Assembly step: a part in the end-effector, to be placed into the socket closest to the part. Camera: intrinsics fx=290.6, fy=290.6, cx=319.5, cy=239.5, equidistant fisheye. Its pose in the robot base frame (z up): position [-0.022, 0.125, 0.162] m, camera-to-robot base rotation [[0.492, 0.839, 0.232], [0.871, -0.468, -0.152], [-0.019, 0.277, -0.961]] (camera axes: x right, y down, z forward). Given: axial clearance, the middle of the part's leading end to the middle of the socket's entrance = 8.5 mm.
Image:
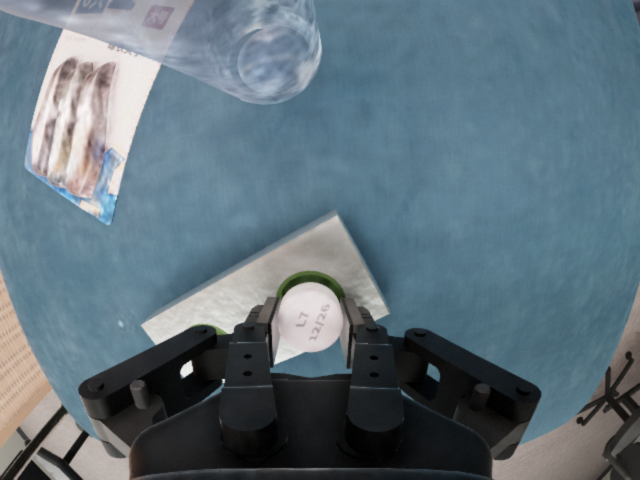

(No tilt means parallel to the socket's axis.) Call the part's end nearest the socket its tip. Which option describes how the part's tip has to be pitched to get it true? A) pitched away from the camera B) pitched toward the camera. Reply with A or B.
B

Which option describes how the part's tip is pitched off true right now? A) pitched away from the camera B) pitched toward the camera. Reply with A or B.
A

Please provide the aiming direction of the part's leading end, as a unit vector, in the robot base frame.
[0.16, -0.16, -0.97]

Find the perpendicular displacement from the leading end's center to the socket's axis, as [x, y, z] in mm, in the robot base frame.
[-0.4, 0.1, 0.0]

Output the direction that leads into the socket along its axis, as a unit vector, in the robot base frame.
[0.00, 0.00, -1.00]
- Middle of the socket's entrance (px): x=310, y=303
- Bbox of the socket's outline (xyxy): [279, 274, 341, 329]
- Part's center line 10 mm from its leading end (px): x=310, y=317
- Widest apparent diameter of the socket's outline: 62 px
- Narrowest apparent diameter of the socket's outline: 54 px
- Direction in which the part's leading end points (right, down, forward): [-0.05, -0.06, 1.00]
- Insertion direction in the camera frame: [0.02, -0.28, 0.96]
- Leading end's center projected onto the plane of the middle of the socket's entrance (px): x=310, y=303
